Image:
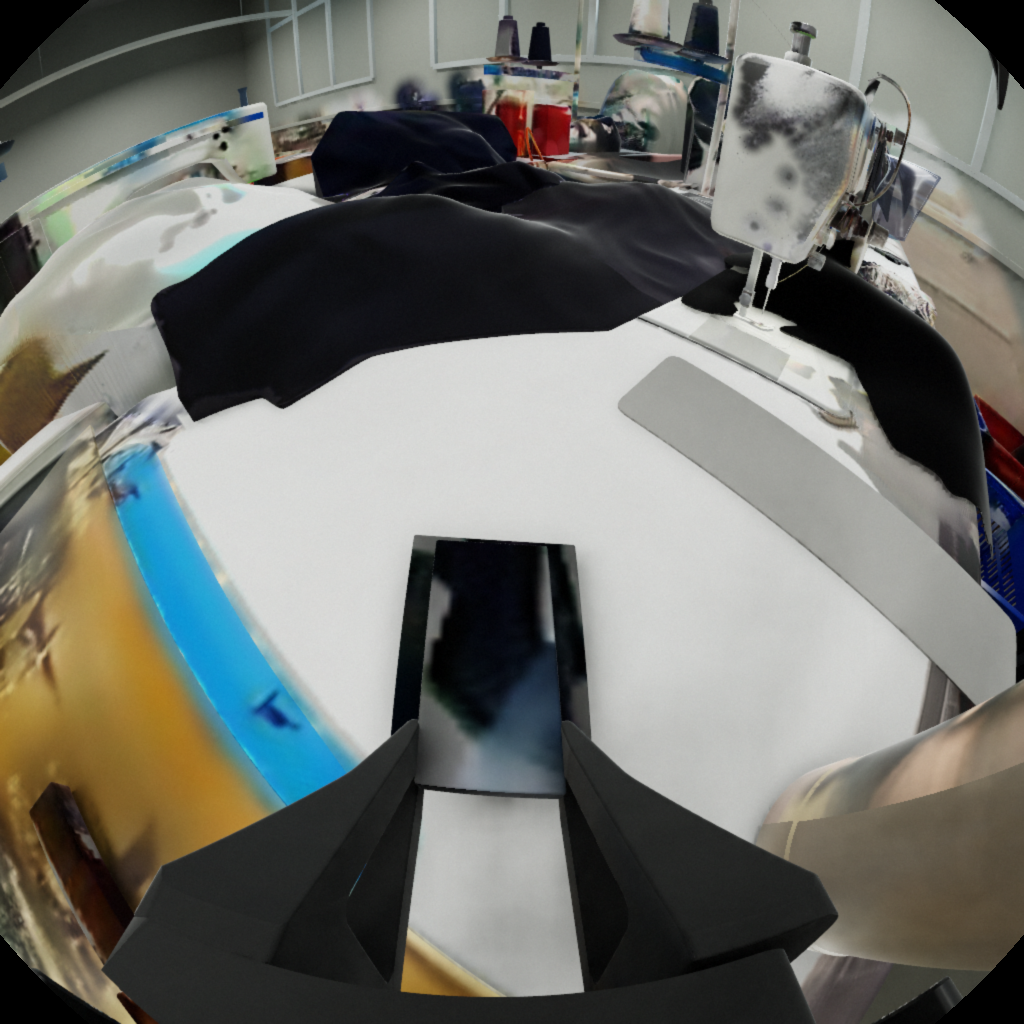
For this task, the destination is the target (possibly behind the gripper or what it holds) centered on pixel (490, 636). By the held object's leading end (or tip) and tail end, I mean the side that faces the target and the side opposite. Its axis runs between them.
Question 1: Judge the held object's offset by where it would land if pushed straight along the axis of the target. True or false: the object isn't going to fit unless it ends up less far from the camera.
False
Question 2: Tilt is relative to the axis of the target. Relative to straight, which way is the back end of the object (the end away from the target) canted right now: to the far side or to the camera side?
Far side
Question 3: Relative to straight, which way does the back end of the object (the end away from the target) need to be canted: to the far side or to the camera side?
Camera side
